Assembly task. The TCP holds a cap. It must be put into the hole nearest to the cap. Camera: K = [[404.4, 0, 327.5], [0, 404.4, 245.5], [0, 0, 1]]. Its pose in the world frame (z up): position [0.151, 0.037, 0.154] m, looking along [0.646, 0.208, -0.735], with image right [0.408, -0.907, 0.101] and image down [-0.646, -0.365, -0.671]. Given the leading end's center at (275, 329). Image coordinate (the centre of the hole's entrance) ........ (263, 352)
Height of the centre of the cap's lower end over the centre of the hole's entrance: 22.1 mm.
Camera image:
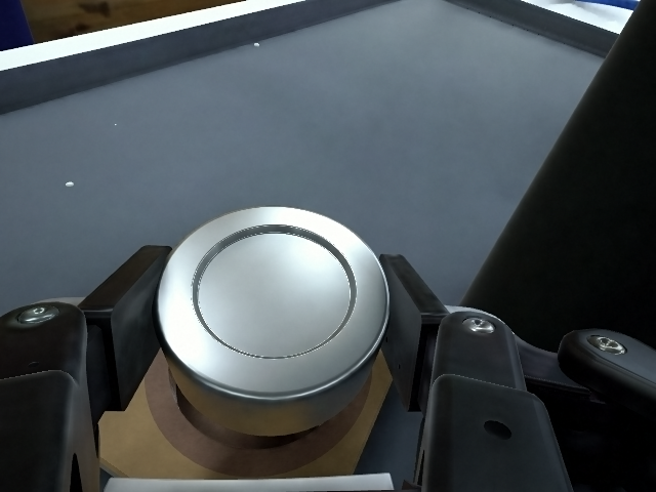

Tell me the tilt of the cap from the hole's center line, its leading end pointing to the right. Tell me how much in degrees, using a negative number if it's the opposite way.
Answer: -0.3
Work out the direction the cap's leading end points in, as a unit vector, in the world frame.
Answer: [0.01, 0.01, -1.00]
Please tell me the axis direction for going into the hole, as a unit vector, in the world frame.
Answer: [0.00, 0.00, -1.00]
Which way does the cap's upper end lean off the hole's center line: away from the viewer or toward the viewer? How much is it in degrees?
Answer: toward, 0.7°
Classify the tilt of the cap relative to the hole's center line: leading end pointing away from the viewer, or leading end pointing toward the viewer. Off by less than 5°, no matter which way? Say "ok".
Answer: ok
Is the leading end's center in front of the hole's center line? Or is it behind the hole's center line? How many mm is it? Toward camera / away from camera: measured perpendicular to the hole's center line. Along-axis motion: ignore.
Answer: in front, 4.6 mm
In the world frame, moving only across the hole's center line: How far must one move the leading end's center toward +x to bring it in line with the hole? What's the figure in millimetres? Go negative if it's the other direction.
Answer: +2.1
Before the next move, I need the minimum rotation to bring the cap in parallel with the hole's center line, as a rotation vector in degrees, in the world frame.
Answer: [-1, 0, 0]
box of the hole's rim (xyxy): [168, 281, 351, 449]
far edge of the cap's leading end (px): (273, 252)
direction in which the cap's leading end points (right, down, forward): [-0.11, 0.66, 0.74]
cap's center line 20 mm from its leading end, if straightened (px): (275, 286)
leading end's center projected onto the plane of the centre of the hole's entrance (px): (275, 365)
